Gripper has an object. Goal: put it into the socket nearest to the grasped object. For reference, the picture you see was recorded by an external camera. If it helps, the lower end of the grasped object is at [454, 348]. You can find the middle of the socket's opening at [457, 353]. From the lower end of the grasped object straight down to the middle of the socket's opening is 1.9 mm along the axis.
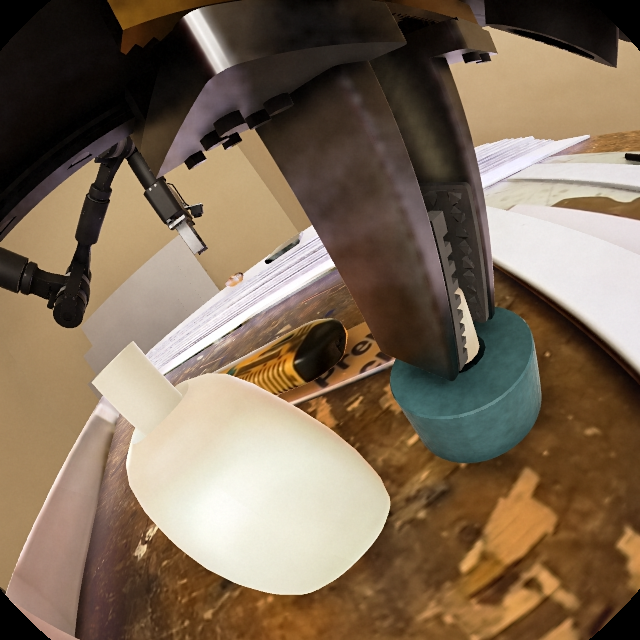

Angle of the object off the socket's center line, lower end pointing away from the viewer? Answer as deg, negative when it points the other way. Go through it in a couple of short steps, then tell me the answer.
Lower end at [454, 348]
10 mm back along its center line: [446, 321]
If it were straight, that would be at [442, 321]
The difference has a component of 1.8 px toward the viewer
At about 2.07 px/mm, that's 1.8 / 2.07 = 0.9 mm
Its upper end leans asin(0.9 / 10) = 5° that way, so its lower end points away from the viewer
Final answer: 5
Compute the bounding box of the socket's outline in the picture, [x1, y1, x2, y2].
[431, 333, 485, 374]
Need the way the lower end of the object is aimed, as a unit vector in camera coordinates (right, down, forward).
[0.48, 0.76, 0.44]
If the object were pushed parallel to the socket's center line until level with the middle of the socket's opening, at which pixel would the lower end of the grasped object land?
[456, 353]
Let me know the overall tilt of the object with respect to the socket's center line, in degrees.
7
